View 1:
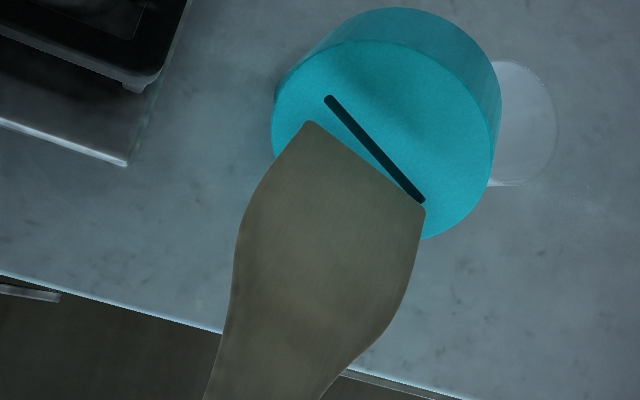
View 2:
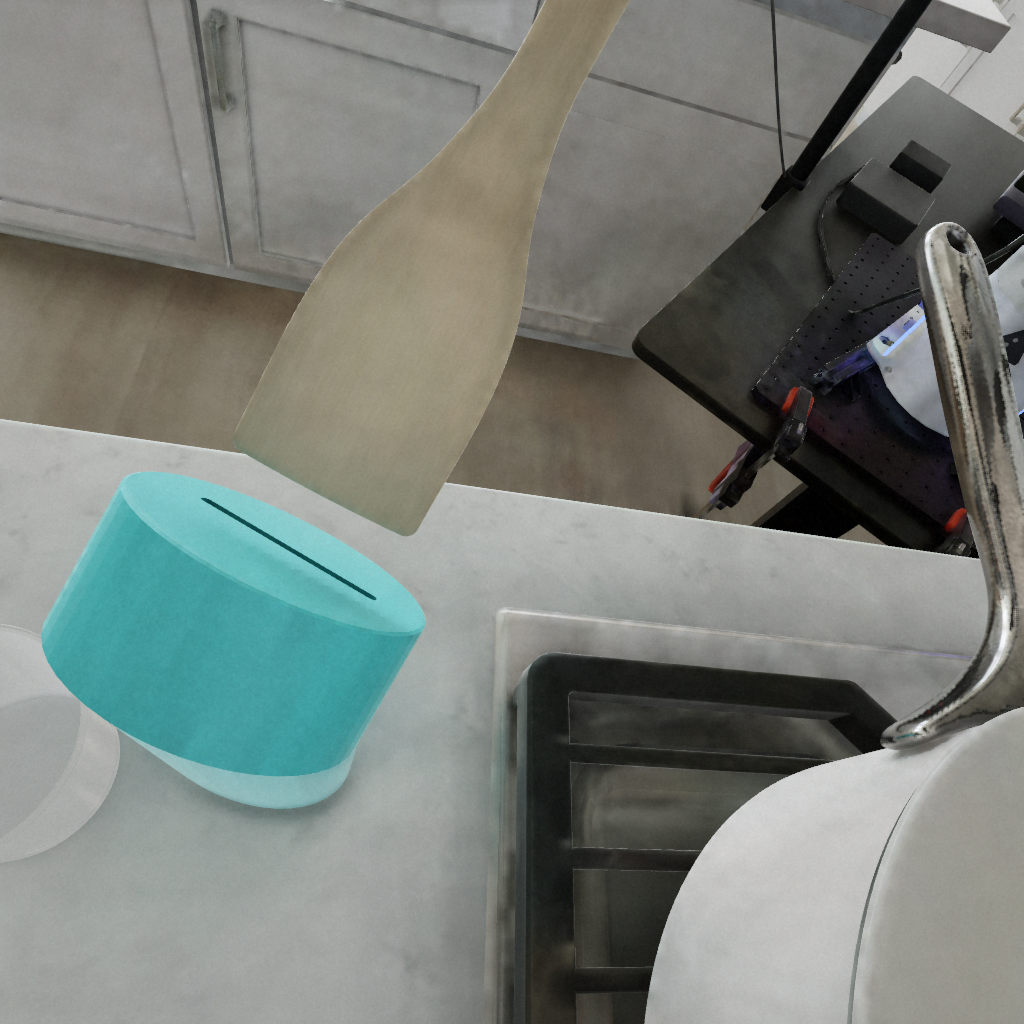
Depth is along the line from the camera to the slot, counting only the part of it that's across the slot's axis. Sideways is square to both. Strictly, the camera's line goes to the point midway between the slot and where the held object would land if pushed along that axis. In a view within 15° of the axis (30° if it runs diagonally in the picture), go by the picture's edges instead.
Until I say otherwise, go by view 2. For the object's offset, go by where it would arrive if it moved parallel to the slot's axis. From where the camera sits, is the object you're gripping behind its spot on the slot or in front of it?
In front
